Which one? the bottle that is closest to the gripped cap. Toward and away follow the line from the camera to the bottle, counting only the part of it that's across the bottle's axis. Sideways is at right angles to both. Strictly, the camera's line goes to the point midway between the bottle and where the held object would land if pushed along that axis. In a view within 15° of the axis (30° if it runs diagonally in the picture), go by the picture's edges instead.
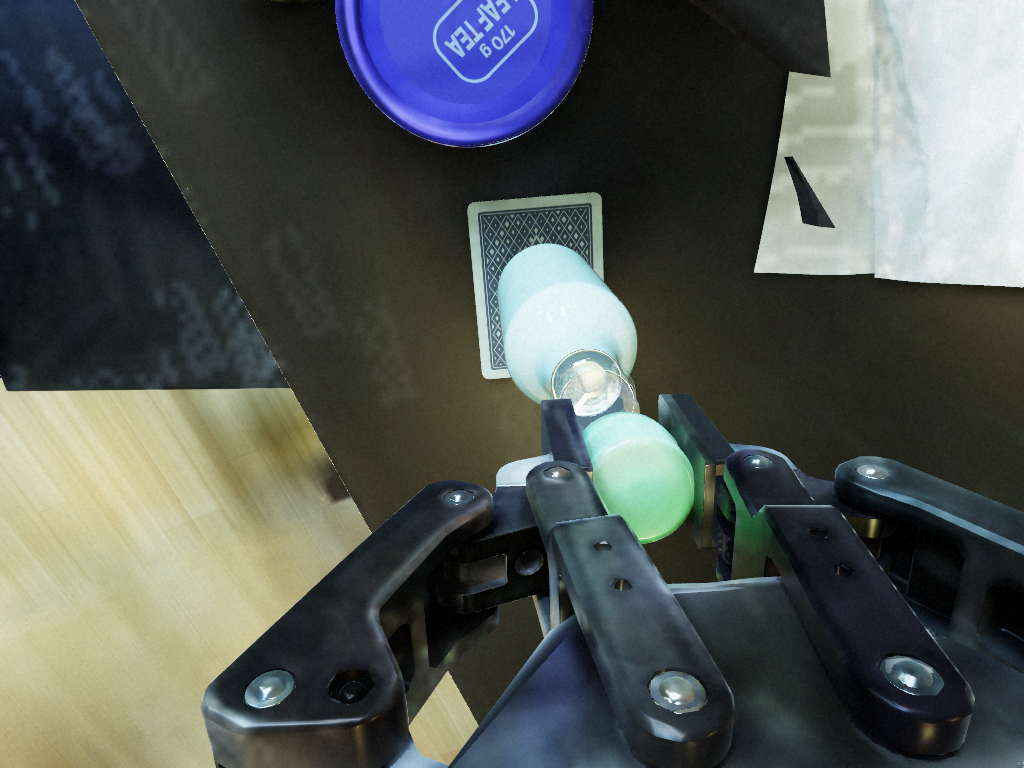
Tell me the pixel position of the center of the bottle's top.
(604, 424)
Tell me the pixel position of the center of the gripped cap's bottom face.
(622, 463)
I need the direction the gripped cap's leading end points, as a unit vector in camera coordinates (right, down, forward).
[-0.02, -0.19, 0.98]
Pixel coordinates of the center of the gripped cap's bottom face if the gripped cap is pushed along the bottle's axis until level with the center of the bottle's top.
(607, 429)
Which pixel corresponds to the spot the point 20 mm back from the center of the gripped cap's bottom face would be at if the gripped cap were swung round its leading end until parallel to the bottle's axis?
(641, 506)
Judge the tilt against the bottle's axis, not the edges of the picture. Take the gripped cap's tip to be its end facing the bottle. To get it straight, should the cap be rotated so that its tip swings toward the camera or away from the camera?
Toward the camera
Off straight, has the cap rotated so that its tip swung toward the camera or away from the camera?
Away from the camera
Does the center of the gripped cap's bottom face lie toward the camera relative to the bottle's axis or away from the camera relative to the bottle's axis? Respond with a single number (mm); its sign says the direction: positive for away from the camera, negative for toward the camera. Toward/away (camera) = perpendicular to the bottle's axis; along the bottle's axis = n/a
+1.9
